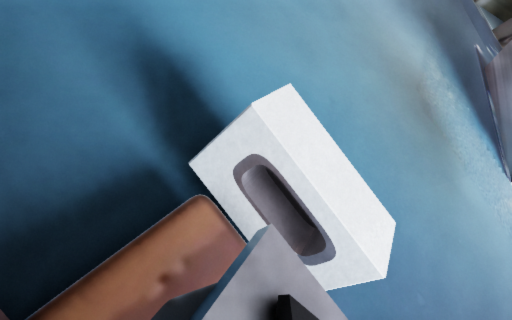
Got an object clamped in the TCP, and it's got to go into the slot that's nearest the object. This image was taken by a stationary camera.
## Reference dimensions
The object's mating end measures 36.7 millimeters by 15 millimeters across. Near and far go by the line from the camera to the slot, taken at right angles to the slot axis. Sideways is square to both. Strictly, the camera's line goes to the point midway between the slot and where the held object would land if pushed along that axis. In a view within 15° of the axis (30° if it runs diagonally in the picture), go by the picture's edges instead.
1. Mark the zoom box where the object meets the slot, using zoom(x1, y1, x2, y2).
zoom(100, 20, 400, 320)
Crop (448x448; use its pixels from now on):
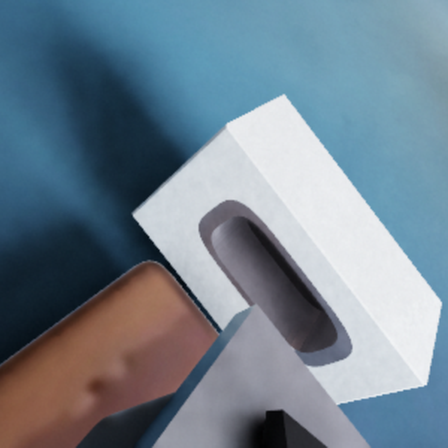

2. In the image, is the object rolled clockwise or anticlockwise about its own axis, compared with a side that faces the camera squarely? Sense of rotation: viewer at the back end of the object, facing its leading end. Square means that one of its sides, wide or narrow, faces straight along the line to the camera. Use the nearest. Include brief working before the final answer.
Across its leading end, its midline runs from [152, 259] to [226, 354]
Square to the camera, that would run from [147, 263] to [232, 352]
So it's rolled about 12° clockwise
=> Clockwise

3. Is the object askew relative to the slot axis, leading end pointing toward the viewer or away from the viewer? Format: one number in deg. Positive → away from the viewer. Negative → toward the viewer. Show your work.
Leading end at [189, 307]
30 mm back along its center line: [101, 396]
If it were straight, that would be at [109, 390]
The difference has a component of 13.4 px away from the viewer
At about 2.12 px/mm, that's 13.4 / 2.12 = 6.3 mm
Its back end leans asin(6.3 / 30) = 12° that way, so its leading end points toward the viewer
=> -12

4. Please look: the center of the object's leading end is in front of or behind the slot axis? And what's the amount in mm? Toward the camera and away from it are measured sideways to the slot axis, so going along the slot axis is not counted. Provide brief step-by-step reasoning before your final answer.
Leading end at [189, 307], slot at [272, 286]
Gap along the axis ≈ 3.2 mm
Pushed straight in, it lands at [196, 300]
Its miss has a component of 60.8 px away from the viewer
Scale that way ≈ 2.71 px/mm
Offset = 60.8 / 2.71 = 22.4 mm
=> Behind, 22.4 mm

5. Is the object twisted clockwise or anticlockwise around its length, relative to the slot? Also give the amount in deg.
Clockwise, 2°

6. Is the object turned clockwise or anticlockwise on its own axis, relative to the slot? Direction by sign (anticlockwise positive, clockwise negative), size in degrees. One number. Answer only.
-2

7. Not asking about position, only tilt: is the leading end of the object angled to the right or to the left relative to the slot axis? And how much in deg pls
Right, 2°

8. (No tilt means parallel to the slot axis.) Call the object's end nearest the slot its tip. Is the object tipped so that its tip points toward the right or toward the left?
Its tip points toward the right.
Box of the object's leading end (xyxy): [148, 257, 232, 354]
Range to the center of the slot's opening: 10.3 cm
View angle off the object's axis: 64°
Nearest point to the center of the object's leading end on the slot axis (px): [266, 294]
